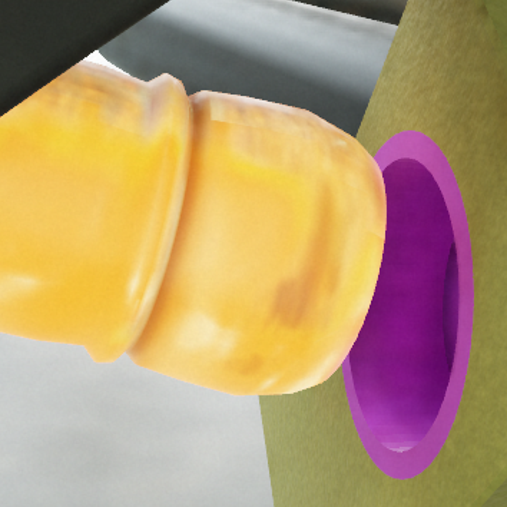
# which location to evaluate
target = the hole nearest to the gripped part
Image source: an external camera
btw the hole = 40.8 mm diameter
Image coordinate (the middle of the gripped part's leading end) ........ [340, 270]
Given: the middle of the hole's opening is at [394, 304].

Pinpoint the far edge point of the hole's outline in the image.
[346, 300]

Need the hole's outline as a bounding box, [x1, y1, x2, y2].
[346, 157, 459, 451]

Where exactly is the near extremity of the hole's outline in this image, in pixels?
[459, 309]

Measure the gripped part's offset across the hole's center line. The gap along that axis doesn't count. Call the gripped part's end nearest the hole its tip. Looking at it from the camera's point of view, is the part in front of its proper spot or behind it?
front

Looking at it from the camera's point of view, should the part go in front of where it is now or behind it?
behind

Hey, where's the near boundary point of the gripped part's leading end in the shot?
[389, 271]

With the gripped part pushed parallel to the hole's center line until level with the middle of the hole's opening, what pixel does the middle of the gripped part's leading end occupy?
[398, 272]

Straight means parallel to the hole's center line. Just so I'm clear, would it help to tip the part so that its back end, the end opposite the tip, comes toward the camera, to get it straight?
No

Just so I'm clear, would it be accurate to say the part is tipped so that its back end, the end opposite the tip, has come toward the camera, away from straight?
Yes

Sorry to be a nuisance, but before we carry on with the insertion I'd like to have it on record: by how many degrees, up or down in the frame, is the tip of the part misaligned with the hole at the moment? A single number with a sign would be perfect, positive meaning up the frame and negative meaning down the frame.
-10.8°

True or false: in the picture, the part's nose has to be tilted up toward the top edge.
True

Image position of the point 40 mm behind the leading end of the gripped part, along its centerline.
[29, 193]

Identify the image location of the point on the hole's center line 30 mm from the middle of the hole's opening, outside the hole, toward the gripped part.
[177, 298]
